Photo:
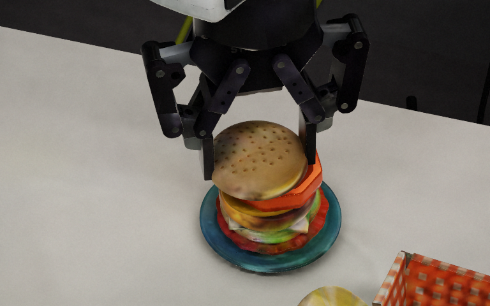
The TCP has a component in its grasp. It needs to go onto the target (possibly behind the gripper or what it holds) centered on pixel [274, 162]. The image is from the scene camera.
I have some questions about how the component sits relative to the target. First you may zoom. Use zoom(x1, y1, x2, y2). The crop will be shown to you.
zoom(100, 66, 340, 306)
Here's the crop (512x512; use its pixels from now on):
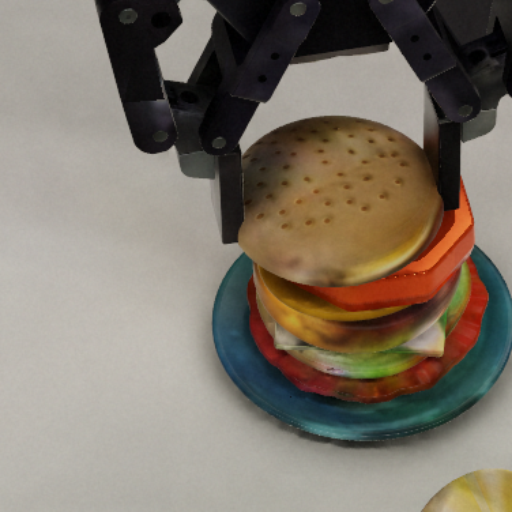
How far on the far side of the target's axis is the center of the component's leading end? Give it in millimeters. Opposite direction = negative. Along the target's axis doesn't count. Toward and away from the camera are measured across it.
-6.4
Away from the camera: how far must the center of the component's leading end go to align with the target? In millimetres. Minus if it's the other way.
6.4
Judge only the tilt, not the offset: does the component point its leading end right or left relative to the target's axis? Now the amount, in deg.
1° right
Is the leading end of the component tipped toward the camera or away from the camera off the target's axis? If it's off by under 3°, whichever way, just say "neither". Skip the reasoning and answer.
toward
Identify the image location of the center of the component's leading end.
(334, 213)
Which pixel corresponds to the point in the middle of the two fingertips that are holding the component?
(334, 217)
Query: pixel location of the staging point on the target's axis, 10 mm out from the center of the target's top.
(371, 183)
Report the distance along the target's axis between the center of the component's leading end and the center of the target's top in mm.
3.0 mm
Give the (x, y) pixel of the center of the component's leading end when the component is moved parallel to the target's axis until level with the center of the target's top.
(334, 220)
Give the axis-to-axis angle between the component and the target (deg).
4
